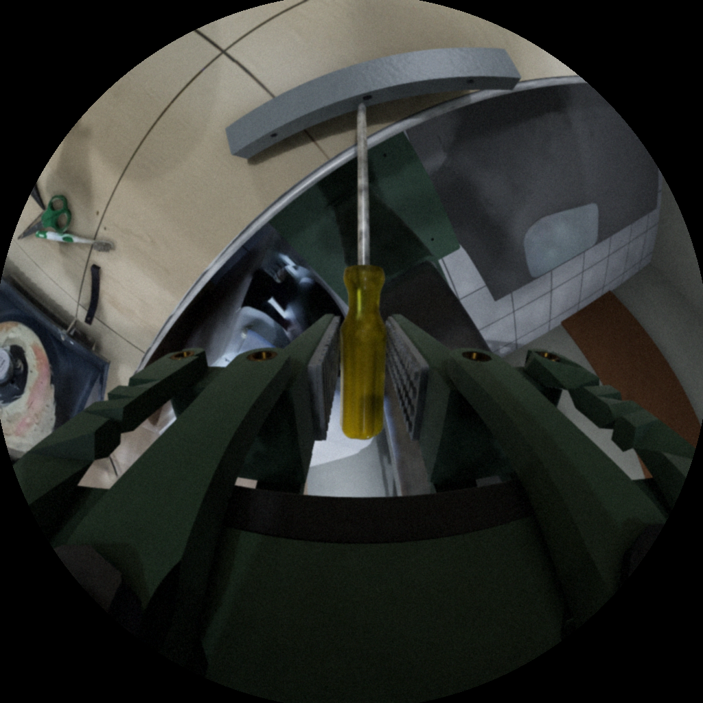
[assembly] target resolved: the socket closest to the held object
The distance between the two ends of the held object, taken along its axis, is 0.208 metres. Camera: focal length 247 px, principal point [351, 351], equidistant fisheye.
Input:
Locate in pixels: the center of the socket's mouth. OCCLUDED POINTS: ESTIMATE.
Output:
[367, 97]
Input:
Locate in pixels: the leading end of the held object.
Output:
[362, 103]
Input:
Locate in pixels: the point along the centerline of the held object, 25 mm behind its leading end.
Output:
[362, 124]
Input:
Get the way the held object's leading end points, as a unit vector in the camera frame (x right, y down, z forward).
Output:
[0.01, -1.00, -0.09]
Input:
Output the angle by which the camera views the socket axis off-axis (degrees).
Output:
57
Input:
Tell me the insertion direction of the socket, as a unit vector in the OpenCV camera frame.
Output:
[-0.27, -0.88, -0.39]
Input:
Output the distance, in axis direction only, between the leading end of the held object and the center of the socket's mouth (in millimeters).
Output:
2.7
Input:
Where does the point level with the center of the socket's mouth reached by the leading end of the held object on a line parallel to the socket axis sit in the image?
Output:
[360, 100]
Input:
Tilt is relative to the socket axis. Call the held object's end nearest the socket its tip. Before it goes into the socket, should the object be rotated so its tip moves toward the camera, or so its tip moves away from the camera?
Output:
It should be rotated so its tip moves toward the camera.
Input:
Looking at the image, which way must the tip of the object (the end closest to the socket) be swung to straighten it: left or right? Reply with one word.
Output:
left
